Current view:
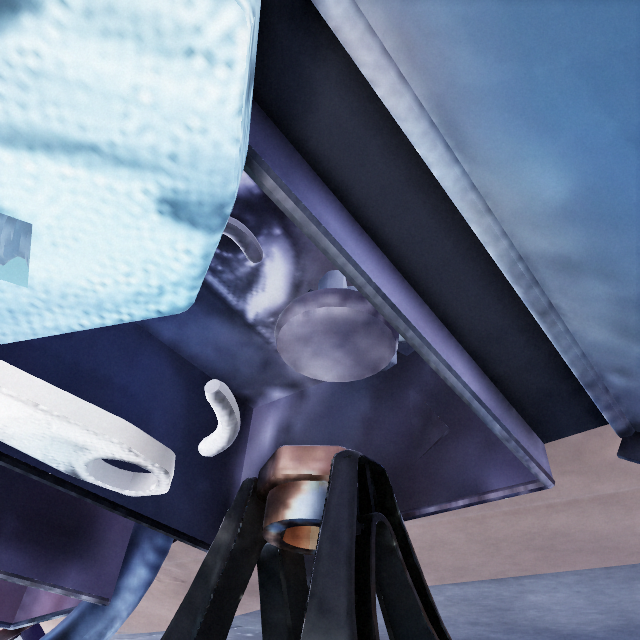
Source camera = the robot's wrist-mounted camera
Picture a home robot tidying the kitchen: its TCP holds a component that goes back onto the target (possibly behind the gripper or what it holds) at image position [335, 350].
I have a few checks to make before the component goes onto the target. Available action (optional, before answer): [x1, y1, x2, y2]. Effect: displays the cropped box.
[150, 260, 470, 580]
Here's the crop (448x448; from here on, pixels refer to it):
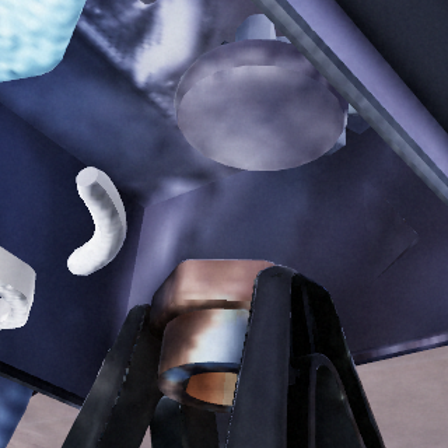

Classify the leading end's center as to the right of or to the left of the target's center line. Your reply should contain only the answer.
left

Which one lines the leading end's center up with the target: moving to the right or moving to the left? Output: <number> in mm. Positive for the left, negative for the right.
-2.5

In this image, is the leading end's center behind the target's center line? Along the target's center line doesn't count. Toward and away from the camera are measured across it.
yes

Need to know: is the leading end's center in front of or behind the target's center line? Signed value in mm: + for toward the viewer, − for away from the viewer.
-13.1

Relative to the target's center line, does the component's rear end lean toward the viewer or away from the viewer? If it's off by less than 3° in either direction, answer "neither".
neither

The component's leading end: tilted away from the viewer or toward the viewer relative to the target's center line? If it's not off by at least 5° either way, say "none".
none

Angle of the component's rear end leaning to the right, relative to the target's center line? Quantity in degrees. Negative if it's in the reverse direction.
-1

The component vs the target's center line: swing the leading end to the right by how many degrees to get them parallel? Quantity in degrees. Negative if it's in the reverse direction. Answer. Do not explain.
-1
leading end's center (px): x=234, y=293
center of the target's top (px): x=259, y=126
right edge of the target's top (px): x=344, y=132
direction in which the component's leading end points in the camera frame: [0.07, -0.74, 0.67]
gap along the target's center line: 25.9 mm
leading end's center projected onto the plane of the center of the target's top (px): x=243, y=168
